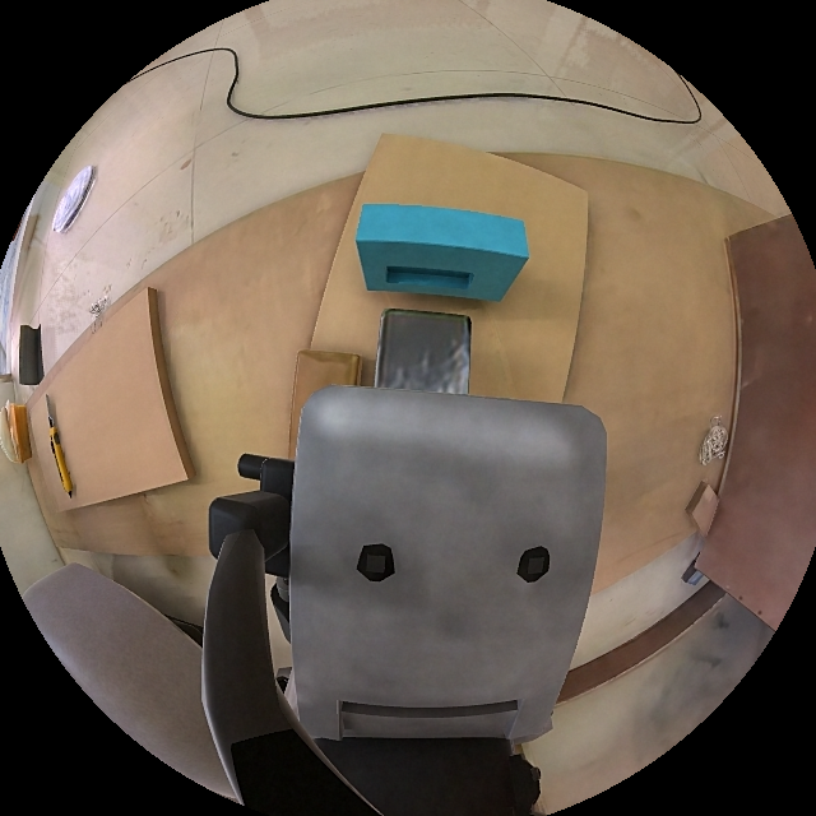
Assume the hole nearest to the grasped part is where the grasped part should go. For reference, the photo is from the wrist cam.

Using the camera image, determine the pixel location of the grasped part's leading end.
[426, 315]

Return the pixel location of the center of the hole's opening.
[428, 277]

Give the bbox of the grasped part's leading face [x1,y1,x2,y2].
[383, 307, 470, 323]

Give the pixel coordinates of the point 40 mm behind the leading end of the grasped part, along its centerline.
[422, 373]

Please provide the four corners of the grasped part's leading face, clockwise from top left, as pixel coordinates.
[383, 307], [470, 314], [465, 323], [385, 316]

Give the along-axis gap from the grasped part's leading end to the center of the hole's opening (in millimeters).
32.9 mm

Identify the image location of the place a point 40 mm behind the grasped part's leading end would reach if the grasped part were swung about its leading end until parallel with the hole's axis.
[423, 372]

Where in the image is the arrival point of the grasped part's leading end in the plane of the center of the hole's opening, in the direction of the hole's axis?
[428, 274]

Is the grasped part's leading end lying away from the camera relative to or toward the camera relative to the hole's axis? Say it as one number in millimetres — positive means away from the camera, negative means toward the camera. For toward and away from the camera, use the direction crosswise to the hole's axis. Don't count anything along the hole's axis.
-3.9

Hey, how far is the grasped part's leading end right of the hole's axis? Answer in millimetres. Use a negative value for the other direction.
-0.2

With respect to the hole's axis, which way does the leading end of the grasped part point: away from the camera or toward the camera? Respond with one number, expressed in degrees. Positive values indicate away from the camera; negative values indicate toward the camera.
-3

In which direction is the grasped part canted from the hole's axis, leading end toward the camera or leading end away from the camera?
Toward

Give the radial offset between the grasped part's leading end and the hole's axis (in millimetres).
3.9 mm
